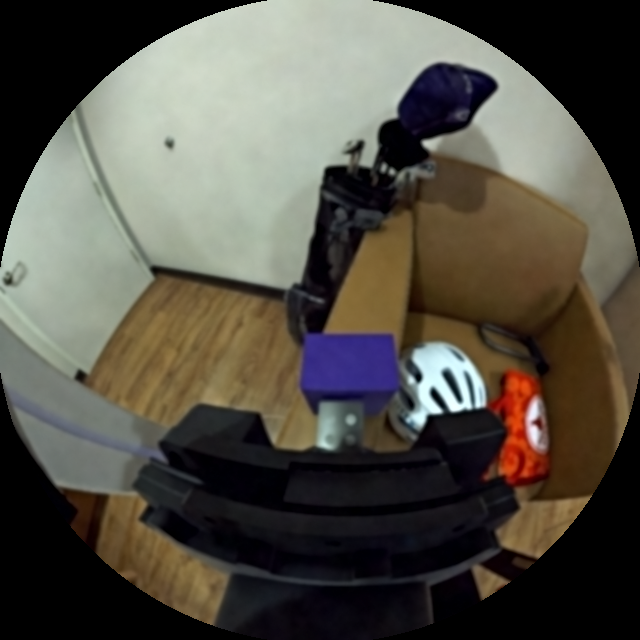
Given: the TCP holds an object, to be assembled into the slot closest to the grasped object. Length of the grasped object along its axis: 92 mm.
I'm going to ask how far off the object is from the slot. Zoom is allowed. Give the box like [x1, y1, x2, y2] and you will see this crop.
[290, 360, 390, 460]
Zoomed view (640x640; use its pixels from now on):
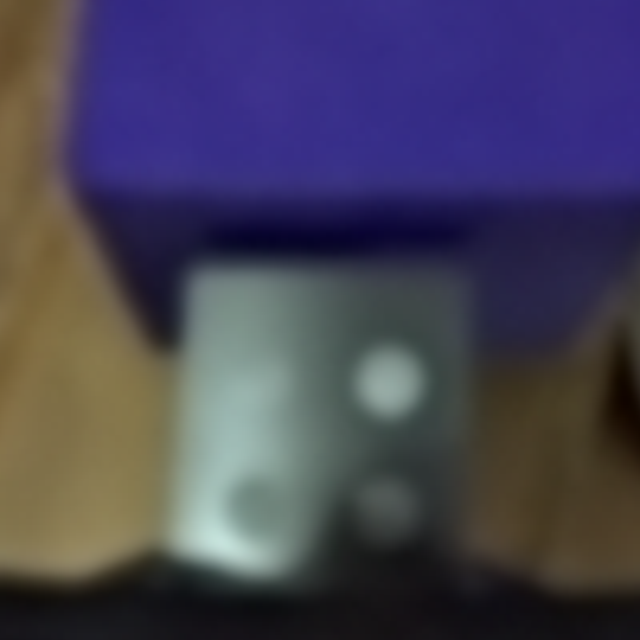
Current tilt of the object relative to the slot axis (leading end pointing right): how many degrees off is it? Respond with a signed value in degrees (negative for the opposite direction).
0
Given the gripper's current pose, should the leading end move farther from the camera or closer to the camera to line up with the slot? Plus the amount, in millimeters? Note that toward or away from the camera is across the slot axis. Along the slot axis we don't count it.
Unclear from this view: probably between 2.0 mm farther and 14.0 mm farther. A closer look or another angle would help.
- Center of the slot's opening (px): (337, 235)
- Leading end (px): (329, 272)
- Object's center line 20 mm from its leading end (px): (323, 438)
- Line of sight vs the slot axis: 74°
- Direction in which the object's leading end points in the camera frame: [0.06, -0.80, 0.59]
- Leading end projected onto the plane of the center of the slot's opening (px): (330, 225)
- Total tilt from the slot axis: 0°
